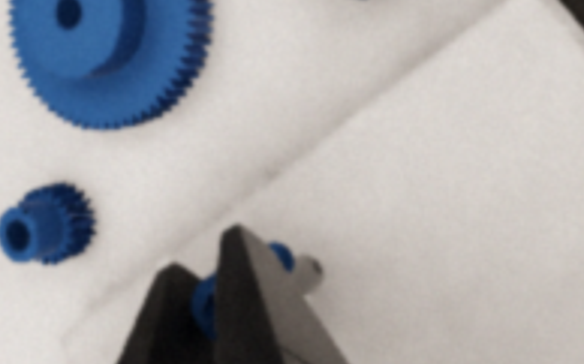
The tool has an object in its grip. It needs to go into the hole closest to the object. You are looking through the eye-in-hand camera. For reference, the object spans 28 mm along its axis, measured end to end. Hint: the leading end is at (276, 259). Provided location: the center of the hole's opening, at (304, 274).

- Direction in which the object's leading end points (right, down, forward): [0.39, -0.10, 0.92]

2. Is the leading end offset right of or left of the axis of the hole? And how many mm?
Left, 2.9 mm

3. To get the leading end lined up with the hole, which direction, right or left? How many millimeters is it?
Right, 2.9 mm

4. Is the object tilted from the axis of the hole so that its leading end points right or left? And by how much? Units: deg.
Unclear from this view: somewhere between 37° left and 5° right. I'd look again from closer, or from another side.

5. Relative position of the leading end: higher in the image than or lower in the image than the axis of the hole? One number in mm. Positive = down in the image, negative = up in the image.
-5.5

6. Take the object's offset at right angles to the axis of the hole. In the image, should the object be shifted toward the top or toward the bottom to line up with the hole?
Toward the bottom
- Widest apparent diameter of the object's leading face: 39 px
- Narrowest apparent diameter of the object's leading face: 33 px
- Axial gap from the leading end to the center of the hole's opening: 9.1 mm
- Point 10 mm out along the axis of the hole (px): (287, 287)
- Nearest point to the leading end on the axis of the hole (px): (289, 286)
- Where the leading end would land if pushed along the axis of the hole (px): (293, 248)

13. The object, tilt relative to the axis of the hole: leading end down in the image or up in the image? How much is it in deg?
Hard to tell from this view: somewhere between 7° up and 35° down. A closer look or another angle would help.
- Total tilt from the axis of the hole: 4°
